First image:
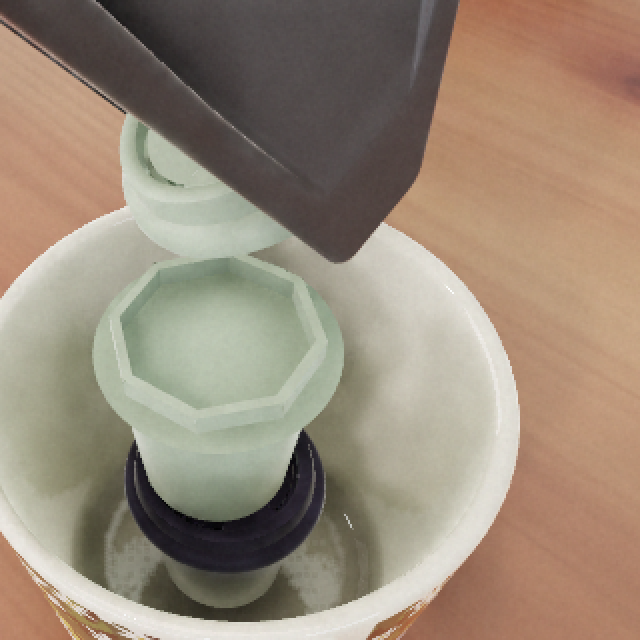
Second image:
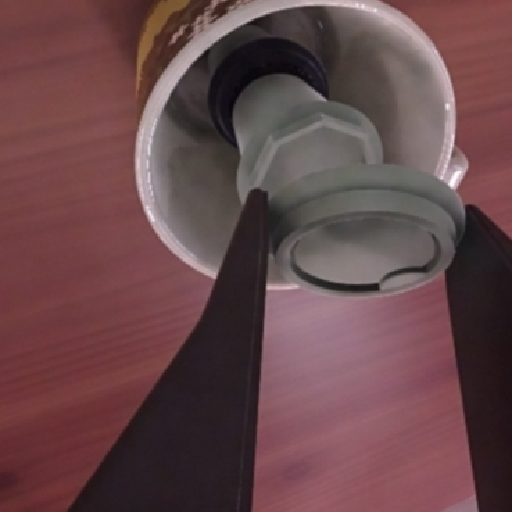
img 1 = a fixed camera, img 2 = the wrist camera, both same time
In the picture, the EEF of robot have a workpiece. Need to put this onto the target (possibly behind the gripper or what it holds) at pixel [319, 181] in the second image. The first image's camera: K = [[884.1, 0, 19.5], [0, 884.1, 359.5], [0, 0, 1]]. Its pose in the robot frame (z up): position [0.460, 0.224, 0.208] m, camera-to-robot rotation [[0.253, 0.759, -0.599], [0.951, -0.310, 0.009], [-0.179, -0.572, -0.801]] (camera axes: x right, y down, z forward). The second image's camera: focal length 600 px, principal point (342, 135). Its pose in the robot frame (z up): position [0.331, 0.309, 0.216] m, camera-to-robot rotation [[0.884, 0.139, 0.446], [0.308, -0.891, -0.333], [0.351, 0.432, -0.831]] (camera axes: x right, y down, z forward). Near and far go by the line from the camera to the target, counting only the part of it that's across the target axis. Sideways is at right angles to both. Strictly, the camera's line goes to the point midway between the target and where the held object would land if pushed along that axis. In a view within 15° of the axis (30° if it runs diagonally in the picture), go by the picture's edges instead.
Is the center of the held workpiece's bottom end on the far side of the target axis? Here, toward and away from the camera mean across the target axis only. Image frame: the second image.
No

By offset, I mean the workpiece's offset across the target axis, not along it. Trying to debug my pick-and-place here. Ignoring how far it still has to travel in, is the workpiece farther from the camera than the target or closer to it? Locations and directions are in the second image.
Closer

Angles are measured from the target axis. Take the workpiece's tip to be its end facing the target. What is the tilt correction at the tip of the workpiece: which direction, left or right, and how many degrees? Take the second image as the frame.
Left, 26°

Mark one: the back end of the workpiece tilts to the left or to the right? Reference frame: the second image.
left

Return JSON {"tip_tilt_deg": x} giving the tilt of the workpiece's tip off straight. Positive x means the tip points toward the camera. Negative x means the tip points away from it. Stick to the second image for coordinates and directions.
{"tip_tilt_deg": 14}
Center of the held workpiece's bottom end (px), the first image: (261, 129)
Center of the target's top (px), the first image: (214, 328)
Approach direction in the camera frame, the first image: [0.18, 0.57, 0.80]
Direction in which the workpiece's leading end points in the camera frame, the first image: [0.63, 0.47, 0.62]
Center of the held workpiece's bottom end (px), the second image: (362, 223)
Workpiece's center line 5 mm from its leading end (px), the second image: (364, 248)
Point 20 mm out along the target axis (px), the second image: (351, 230)
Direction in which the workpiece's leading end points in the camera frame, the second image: [-0.04, -0.77, 0.64]
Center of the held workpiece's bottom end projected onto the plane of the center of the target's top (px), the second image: (311, 148)
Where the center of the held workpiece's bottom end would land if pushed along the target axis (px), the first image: (253, 289)
